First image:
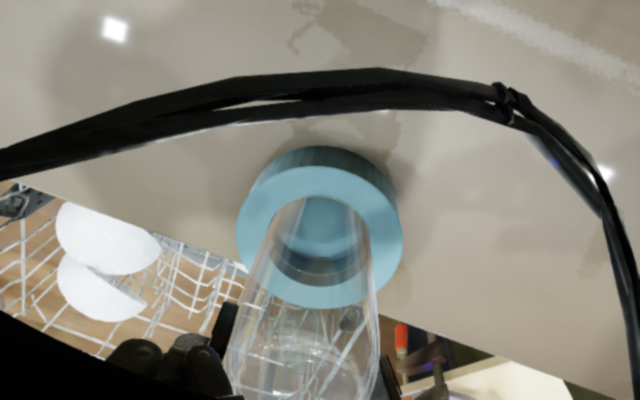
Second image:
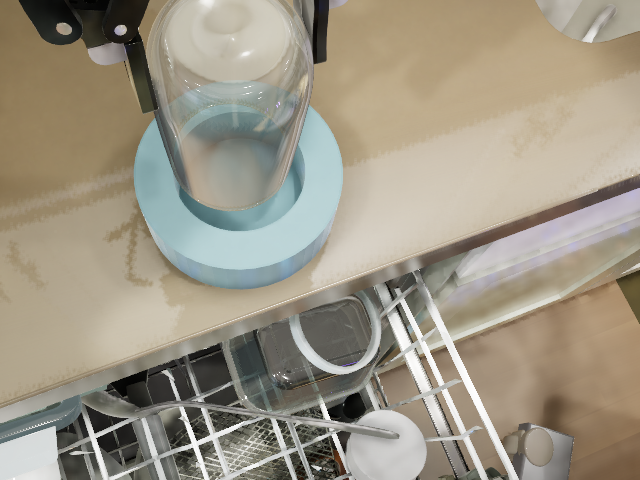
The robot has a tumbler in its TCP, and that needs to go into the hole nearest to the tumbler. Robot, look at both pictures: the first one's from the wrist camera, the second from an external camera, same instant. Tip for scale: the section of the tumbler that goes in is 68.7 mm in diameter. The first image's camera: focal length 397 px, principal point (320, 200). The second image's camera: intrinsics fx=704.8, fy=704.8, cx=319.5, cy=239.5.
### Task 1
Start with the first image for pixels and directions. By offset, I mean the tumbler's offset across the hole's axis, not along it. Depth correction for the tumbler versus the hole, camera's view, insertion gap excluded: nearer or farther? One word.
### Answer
farther
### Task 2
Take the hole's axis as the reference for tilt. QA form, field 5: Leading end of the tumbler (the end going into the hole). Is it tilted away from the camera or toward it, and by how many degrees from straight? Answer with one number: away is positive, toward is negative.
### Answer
-3°
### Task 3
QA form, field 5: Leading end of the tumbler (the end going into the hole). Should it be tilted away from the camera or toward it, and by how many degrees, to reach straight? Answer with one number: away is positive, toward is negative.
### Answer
3°
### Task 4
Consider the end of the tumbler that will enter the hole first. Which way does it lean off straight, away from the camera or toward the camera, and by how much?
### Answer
Toward the camera, 3°
